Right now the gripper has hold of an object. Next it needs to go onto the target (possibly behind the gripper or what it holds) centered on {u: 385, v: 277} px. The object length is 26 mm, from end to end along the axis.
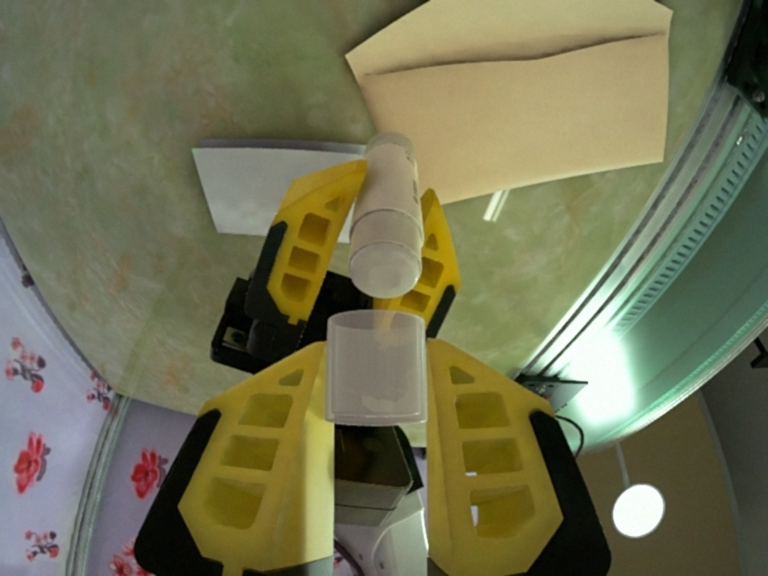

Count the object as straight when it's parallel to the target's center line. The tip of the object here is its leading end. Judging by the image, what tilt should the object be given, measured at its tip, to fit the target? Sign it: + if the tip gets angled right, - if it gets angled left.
1.6°

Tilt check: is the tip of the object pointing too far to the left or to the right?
left

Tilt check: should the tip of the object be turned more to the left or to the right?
right

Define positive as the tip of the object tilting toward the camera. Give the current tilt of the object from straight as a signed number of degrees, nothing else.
25.8

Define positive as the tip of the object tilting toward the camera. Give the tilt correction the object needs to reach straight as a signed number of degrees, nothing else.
-25.8

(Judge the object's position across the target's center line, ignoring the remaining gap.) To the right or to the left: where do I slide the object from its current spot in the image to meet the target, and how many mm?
To the right, 2.1 mm

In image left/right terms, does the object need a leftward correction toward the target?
No

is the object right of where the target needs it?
no
